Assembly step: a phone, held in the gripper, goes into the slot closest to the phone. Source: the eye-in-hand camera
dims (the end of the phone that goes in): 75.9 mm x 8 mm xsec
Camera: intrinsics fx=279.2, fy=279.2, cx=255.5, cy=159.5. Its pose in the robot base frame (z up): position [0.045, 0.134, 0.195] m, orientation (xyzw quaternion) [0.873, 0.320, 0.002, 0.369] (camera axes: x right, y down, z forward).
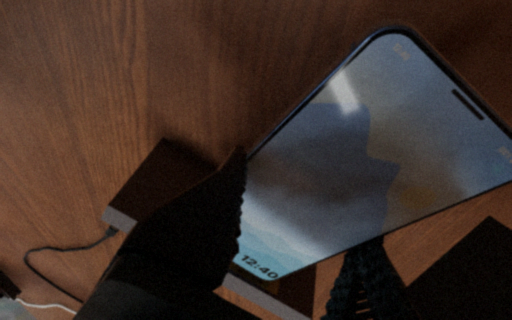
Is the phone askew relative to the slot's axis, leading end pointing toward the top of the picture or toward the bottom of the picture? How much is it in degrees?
down, 0.3°

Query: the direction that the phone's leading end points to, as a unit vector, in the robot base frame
[0.00, -1.00, 0.01]

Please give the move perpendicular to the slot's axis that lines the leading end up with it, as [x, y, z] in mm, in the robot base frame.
[3.9, 0.0, -1.4]

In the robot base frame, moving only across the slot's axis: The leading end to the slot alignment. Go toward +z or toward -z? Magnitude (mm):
-z, 1.4 mm

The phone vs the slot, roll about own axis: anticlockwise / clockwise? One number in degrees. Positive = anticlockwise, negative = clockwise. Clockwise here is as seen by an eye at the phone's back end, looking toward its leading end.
-1.1

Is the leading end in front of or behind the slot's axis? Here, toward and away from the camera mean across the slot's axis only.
in front

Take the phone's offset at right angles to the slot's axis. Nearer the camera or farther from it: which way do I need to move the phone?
Farther from it.

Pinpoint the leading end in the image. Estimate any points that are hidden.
(225, 252)

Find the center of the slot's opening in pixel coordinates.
(225, 256)

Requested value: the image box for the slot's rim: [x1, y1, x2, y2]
[173, 222, 270, 288]

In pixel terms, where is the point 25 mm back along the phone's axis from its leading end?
(245, 239)

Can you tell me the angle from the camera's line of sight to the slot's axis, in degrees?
33.7°

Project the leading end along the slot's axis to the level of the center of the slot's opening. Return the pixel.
(220, 255)

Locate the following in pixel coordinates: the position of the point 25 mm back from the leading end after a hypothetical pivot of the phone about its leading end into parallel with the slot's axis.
(245, 239)
